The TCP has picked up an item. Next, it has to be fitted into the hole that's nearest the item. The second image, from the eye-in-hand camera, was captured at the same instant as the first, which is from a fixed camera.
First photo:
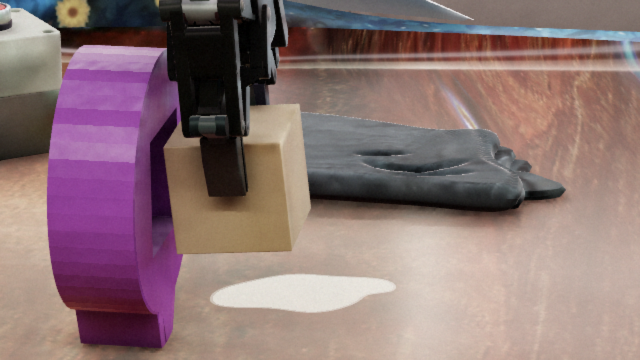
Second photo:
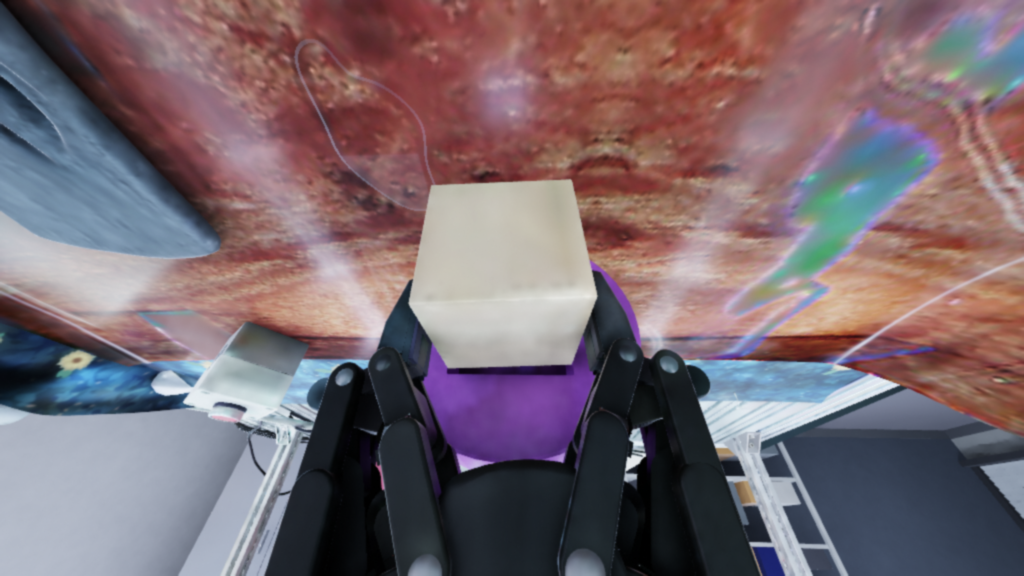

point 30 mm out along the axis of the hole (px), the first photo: (221, 184)
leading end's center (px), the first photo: (182, 180)
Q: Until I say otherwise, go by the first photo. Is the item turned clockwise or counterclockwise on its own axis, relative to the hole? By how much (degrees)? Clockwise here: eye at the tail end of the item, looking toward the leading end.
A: 3° counterclockwise
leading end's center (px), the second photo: (508, 313)
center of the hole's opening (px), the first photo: (164, 181)
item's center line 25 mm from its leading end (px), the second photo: (506, 286)
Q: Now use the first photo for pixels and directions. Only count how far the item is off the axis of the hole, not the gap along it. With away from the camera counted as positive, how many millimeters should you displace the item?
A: -0.9 mm
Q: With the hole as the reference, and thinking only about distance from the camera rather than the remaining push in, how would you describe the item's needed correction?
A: Closer to the camera
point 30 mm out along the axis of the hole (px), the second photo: (508, 287)
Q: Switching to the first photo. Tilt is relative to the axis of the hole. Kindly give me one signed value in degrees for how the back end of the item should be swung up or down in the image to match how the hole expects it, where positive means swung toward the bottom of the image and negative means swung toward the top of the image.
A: +5°
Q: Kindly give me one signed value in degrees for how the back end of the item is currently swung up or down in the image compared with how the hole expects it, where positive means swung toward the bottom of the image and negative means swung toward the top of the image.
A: -5°
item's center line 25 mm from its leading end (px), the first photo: (229, 178)
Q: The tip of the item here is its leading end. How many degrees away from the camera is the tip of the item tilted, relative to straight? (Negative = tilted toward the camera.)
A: 2°
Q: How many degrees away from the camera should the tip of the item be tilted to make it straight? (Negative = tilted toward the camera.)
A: -2°
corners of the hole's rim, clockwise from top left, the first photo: (176, 106), (179, 217), (152, 258), (149, 142)
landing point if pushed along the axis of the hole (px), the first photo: (165, 179)
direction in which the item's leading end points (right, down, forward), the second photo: [0.03, 0.56, 0.83]
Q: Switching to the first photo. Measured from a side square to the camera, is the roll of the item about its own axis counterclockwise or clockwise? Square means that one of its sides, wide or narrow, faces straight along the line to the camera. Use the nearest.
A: counterclockwise
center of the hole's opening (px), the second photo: (511, 321)
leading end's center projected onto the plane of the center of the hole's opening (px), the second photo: (509, 322)
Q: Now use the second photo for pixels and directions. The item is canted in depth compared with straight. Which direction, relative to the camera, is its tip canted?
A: Away from the camera
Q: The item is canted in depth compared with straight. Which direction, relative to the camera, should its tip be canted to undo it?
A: Toward the camera
